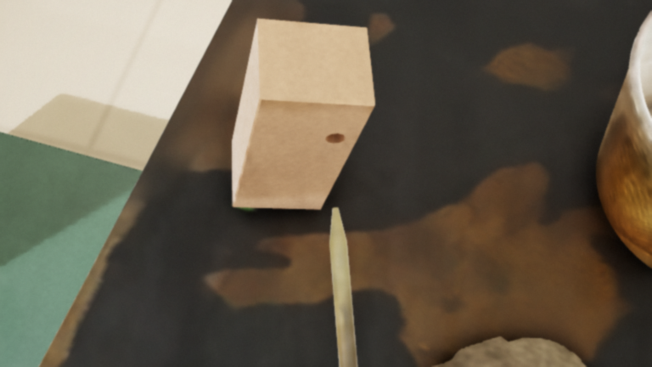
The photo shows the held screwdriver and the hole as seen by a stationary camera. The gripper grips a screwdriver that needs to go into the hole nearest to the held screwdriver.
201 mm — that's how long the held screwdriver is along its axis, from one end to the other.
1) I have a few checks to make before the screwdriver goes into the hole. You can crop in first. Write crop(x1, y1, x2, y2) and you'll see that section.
crop(230, 100, 420, 290)
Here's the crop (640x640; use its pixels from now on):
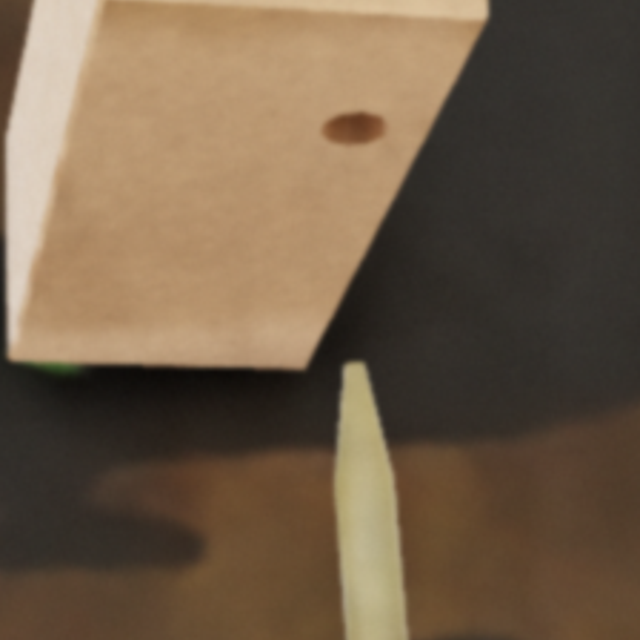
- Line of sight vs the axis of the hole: 62°
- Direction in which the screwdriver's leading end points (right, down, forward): [-0.09, -0.97, 0.21]
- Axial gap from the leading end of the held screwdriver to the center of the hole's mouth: 30.2 mm
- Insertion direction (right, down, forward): [-0.06, -0.90, 0.42]
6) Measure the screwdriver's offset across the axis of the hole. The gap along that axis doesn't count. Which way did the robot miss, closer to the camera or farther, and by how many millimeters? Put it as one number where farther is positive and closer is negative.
-5.9 mm
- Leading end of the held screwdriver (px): [354, 364]
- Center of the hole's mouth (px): [355, 129]
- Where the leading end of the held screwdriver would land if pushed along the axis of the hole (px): [334, 104]
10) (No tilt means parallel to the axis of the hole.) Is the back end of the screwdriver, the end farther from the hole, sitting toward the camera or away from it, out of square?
Away from it
